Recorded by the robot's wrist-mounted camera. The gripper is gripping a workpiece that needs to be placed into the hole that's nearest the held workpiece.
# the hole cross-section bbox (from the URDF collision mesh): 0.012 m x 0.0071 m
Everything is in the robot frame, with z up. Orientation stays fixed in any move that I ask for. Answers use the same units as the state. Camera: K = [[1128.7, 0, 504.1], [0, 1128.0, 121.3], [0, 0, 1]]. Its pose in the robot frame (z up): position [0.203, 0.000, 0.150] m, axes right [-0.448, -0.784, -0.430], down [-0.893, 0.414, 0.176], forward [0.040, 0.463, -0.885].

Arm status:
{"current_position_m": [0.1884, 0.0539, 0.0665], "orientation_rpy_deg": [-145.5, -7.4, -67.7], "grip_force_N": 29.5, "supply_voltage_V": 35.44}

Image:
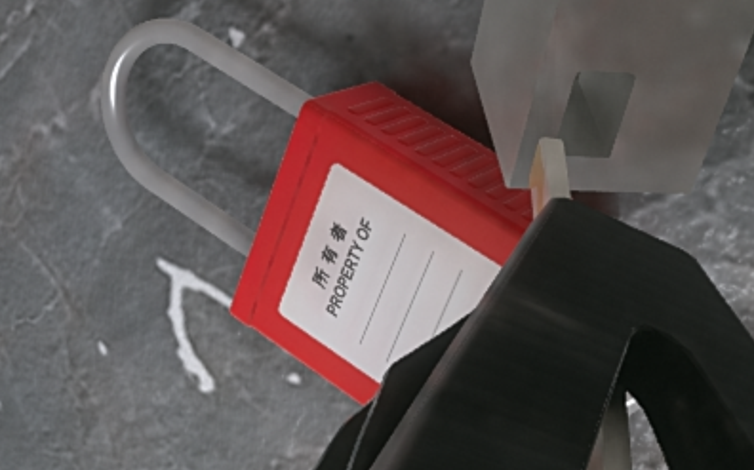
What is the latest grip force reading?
29.5 N

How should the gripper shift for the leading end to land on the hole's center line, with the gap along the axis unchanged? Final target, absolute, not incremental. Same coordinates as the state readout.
[0.1880, 0.0478, 0.0640]
